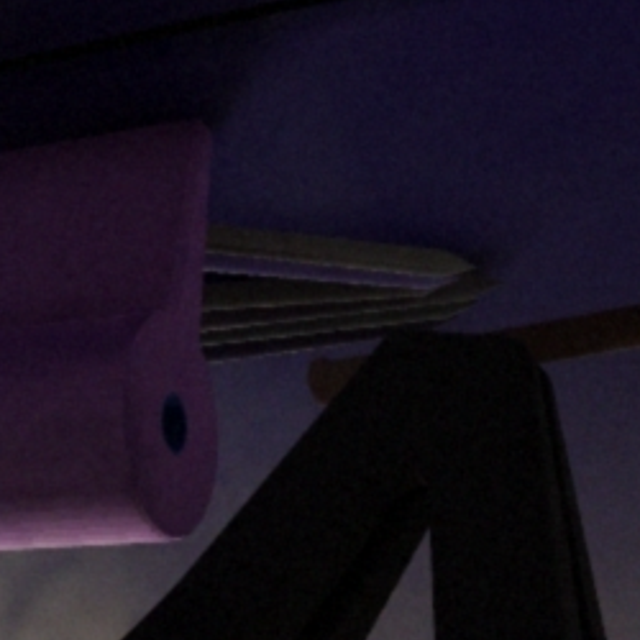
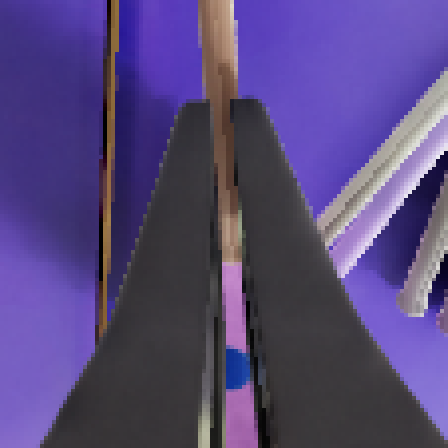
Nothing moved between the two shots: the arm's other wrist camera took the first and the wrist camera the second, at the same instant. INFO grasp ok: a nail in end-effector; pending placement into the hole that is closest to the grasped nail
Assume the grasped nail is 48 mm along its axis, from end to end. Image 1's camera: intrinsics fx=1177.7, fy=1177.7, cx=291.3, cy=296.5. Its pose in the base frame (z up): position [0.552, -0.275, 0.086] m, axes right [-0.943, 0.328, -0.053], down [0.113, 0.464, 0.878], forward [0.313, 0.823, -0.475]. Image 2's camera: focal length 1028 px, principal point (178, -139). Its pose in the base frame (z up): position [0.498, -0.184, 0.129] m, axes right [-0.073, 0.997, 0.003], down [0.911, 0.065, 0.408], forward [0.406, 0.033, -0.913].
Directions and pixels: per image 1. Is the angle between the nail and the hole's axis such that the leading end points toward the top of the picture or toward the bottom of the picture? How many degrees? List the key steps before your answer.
Leading end at (316, 382)
30 mm back along its center line: (608, 331)
If it were straight, that would be at (617, 354)
The difference has a component of 22.6 px toward the top of the picture
At about 10.75 px/mm, that's 22.6 / 10.75 = 2.1 mm
Its tail end leans asin(2.1 / 30) = 4° that way, so its leading end points toward the bottom of the picture
=> down, 4°

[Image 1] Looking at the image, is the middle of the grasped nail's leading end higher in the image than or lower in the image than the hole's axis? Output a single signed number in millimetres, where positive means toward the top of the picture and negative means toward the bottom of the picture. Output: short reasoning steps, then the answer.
Leading end at (316, 382), hole at (174, 423)
Gap along the axis ≈ 15.8 mm
Pushed straight in, it lands at (175, 395)
Its miss has a component of 27.7 px toward the top of the picture
Scale that way ≈ 9.43 px/mm
Offset = 27.7 / 9.43 = 2.9 mm
=> 2.9

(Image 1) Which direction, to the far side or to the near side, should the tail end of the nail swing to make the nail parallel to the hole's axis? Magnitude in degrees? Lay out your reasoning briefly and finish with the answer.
If it were straight, the nail would be seen about 73° from end-on
It's seen about 65° from end-on
Its tail end leans 73 - 65 = 8° to the near side, so its leading end points to the far side
=> far side, 8°

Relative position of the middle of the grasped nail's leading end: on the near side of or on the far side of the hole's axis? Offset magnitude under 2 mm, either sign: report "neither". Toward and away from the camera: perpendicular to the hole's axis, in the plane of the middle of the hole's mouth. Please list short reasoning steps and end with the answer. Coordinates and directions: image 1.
Image 1: leading end at (316, 382), hole at (174, 423)
Image 2: leading end at (232, 250), hole at (226, 367)
Let g be the gap along the axis, d the offset away from image 1's camera, and s the offset downward in image 1
s ≈ -2.9 mm
In image 1 it looks 14.7 mm out along the axis: 0.91 g + 0.41 d + 0.01 s = 14.7
In image 2 it looks -1.0 mm across the axis (right is positive): 0.83 d + 0.55 s = -1.0
Solving: g = 15.9 mm, d = 0.7 mm
=> neither
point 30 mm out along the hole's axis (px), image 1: (453, 399)
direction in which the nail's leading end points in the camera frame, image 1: [-0.88, 0.19, 0.43]
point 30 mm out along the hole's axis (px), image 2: (251, 173)
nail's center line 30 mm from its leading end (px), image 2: (217, 36)
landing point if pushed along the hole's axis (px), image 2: (220, 346)

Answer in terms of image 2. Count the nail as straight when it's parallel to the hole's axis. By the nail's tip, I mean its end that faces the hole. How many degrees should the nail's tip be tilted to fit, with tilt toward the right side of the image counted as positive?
-8°

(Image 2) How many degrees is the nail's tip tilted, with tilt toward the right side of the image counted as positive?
8°
